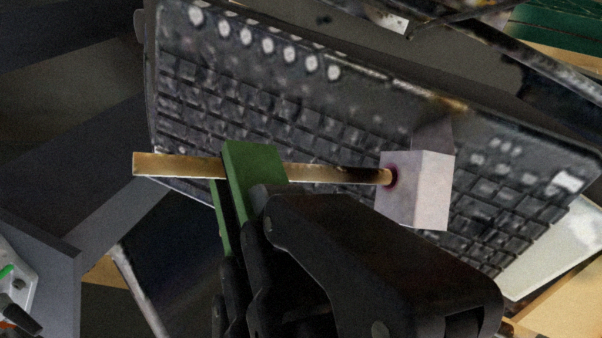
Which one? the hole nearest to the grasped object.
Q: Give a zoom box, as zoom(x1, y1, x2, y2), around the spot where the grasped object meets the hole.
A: zoom(320, 120, 420, 220)
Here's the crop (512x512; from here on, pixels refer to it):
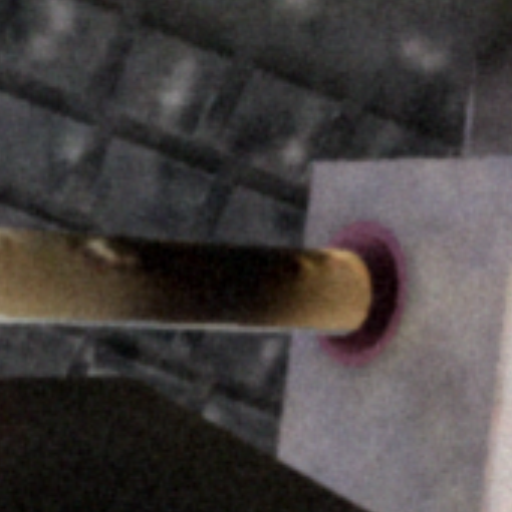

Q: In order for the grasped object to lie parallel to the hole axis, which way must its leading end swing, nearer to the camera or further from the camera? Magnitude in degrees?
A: nearer, 5°

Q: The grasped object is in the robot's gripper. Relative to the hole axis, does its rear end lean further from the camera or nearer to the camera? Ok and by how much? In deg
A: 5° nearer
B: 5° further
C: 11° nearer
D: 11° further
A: A
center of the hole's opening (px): (357, 293)
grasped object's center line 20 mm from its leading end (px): (190, 284)
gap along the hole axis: 4 mm
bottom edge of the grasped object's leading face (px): (339, 334)

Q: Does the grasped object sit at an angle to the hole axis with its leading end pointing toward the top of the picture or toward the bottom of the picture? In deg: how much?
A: up, 5°
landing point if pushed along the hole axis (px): (374, 297)
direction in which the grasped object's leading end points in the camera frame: [0.87, 0.05, 0.48]
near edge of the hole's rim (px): (397, 299)
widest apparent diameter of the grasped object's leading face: 84 px
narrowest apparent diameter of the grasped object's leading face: 58 px
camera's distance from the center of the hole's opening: 20.5 cm
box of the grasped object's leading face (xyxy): [314, 250, 373, 334]

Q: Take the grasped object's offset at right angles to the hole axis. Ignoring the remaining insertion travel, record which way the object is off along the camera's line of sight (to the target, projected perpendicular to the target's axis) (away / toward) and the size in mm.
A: Toward, 3 mm

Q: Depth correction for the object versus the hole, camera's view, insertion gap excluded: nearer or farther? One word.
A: farther
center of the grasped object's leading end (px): (343, 292)
